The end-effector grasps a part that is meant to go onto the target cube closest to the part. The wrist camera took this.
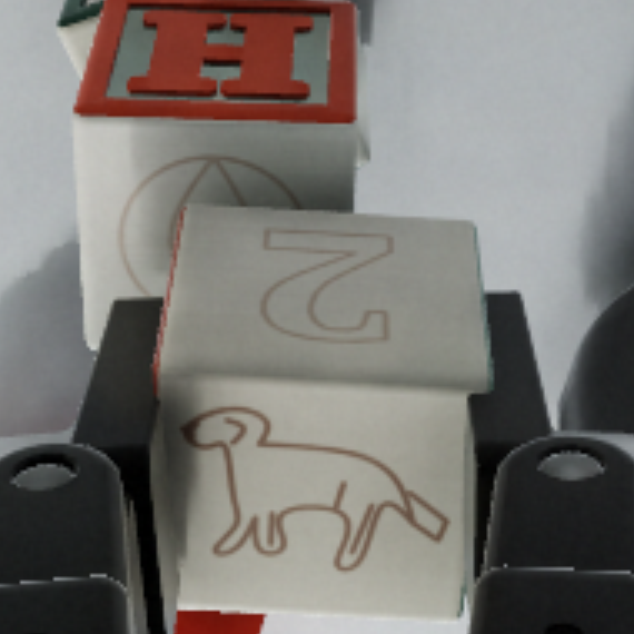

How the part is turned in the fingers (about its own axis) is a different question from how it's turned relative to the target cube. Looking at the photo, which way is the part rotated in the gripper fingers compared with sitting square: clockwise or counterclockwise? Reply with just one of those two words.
clockwise

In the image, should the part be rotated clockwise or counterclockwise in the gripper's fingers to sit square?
counterclockwise

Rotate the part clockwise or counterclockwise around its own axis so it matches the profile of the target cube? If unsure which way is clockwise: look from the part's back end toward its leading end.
Counterclockwise

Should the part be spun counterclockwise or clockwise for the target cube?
Counterclockwise

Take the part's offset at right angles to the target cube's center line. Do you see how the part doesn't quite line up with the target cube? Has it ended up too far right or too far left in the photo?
It's ended up too far right.

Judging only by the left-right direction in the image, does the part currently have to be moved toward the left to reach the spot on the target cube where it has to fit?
Yes

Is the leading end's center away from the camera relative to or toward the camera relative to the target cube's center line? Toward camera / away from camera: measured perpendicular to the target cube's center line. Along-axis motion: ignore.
Away

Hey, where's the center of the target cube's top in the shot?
(214, 243)

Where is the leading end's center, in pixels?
(321, 326)

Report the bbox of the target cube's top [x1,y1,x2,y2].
[68, 110, 358, 363]

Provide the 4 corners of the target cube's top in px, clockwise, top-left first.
(68, 110), (358, 119), (347, 363), (83, 356)

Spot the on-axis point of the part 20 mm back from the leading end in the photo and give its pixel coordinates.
(318, 436)

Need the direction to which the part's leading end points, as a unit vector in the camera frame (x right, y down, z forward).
[0.02, -0.54, 0.84]

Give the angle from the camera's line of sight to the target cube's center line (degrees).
31.9 degrees

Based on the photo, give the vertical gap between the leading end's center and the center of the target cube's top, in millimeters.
3.8 mm

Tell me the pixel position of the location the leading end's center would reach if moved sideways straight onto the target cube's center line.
(212, 261)

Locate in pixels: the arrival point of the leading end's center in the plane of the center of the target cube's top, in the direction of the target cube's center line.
(321, 306)
